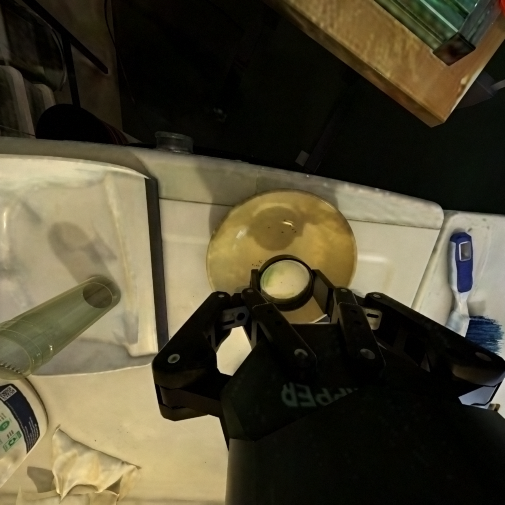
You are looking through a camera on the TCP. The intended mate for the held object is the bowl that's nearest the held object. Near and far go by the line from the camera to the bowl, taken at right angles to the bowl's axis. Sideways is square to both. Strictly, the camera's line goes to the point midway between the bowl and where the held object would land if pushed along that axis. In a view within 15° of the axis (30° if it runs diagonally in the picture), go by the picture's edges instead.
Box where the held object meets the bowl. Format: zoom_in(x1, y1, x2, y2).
zoom_in(120, 100, 400, 380)
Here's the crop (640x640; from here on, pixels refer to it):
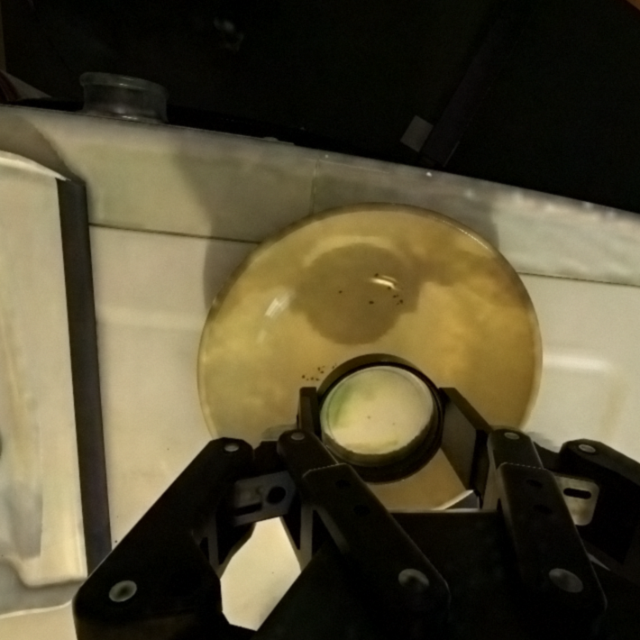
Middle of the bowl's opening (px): [369, 383]
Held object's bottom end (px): [374, 412]
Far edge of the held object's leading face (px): [395, 462]
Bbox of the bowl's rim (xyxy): [204, 209, 534, 523]
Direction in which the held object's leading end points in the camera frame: [-0.03, -0.27, 0.96]
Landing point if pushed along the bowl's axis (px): [370, 402]
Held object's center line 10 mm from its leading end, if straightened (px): [378, 423]
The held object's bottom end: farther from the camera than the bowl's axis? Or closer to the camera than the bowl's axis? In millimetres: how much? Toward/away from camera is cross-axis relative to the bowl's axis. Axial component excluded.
Farther, 8.2 mm
